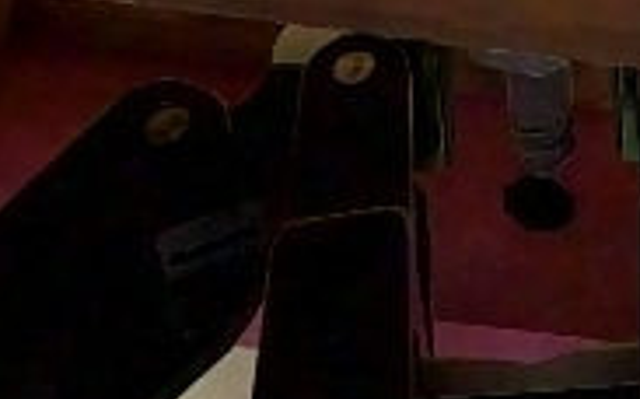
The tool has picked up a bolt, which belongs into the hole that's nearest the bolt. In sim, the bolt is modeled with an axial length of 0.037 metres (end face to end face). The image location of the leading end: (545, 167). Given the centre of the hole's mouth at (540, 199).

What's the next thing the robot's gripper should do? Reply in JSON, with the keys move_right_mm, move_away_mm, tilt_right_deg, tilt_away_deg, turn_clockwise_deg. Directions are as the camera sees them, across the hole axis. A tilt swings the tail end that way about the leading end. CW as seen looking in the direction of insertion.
{"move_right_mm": 0.0, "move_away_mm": 4.2, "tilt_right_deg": 13, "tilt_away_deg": 2, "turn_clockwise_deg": 0}
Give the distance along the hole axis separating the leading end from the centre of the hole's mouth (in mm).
9.1 mm
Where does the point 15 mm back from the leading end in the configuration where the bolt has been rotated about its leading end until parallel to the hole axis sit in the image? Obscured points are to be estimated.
(561, 81)
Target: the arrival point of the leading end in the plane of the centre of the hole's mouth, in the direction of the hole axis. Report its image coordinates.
(536, 219)
